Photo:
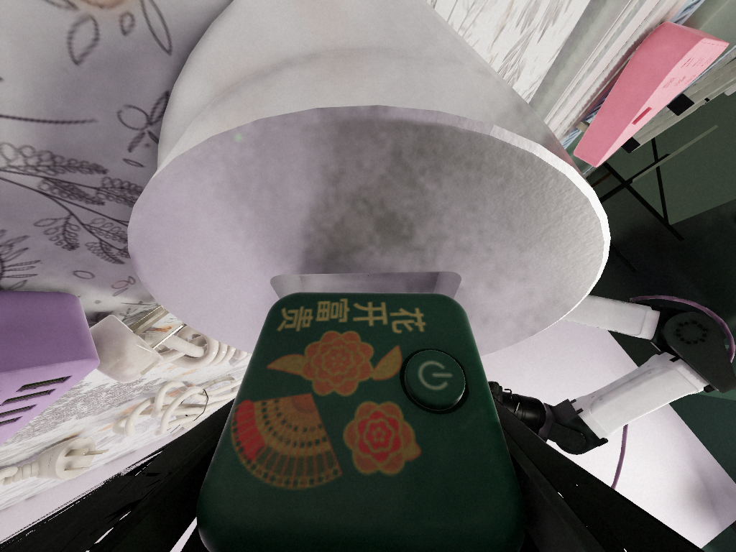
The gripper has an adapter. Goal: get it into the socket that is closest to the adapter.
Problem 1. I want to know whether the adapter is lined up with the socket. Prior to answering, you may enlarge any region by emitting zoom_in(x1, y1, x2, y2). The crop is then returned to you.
zoom_in(170, 122, 600, 552)
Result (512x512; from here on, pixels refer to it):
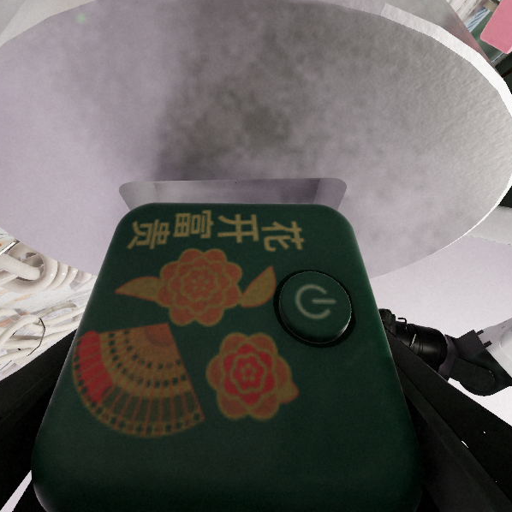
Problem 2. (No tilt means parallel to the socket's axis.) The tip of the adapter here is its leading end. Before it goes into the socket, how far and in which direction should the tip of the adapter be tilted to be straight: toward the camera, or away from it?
13° toward the camera
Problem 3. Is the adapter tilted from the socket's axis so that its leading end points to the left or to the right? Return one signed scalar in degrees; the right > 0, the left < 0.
+1
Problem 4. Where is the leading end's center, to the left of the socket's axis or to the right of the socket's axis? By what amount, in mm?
0 mm
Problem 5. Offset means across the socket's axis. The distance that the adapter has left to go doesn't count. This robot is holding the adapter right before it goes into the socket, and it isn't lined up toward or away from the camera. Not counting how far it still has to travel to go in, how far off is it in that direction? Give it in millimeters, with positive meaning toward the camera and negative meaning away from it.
-1 mm
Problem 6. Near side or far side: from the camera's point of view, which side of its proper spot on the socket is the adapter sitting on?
Far side
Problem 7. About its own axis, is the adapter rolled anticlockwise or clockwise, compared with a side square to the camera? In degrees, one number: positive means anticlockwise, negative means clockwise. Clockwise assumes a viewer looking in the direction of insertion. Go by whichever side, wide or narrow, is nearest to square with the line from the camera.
+2
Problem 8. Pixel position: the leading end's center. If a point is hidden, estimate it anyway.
[236, 260]
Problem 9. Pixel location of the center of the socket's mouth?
[235, 232]
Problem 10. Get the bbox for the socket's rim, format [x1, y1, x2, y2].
[112, 177, 351, 266]
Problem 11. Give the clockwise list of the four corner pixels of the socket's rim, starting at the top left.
[112, 182], [351, 177], [313, 264], [164, 266]
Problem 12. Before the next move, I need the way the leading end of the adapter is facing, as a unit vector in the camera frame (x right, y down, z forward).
[0.03, -0.68, 0.73]
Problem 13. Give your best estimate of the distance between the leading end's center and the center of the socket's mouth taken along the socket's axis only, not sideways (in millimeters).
9 mm
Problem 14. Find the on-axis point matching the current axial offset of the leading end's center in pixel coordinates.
[235, 258]
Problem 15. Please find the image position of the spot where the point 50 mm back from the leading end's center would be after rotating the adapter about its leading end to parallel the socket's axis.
[235, 474]
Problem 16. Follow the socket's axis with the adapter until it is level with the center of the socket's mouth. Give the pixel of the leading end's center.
[236, 234]
